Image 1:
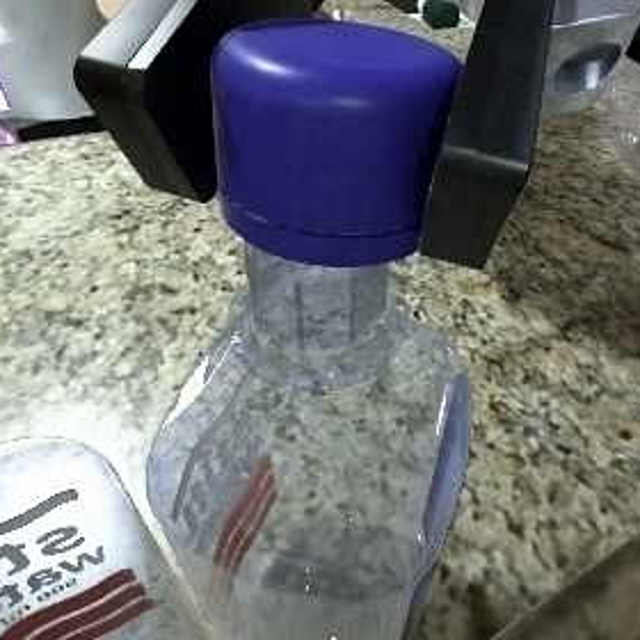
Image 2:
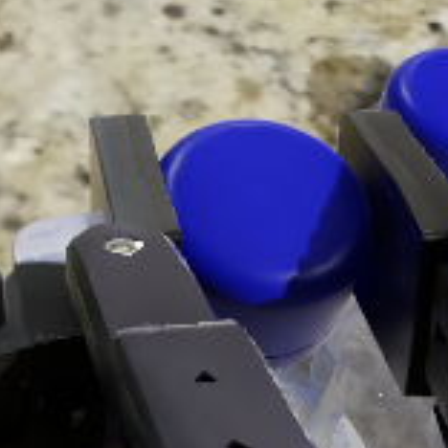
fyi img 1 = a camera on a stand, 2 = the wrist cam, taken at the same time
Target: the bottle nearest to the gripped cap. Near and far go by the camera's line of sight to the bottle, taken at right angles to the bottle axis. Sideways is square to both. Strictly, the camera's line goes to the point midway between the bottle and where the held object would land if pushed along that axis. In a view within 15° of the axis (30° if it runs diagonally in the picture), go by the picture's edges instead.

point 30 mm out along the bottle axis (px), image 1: (308, 40)
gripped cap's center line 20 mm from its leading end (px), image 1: (347, 46)
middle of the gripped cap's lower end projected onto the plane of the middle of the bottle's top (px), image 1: (336, 266)
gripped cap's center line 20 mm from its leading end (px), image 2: (262, 197)
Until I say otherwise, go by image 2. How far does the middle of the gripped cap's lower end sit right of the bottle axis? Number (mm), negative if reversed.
-7.8
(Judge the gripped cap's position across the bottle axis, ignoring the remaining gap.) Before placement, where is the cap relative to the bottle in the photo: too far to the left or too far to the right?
It's too far to the left.
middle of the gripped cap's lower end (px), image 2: (237, 278)
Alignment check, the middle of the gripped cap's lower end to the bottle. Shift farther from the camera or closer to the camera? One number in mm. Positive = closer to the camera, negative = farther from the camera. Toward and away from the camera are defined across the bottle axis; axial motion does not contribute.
3.9
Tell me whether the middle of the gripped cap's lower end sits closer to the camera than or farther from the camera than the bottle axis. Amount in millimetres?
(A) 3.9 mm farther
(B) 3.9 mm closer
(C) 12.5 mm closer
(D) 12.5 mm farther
A
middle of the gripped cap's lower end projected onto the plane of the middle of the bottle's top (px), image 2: (223, 326)
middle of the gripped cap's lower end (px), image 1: (335, 201)
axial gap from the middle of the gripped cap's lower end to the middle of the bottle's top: 11.6 mm
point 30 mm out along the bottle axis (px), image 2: (315, 233)
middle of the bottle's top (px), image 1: (316, 232)
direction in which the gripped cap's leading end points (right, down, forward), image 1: [-0.13, 0.84, 0.53]
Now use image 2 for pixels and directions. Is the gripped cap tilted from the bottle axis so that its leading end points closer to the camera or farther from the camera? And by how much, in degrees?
farther, 7°
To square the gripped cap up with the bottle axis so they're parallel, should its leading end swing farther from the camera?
no
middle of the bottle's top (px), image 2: (267, 366)
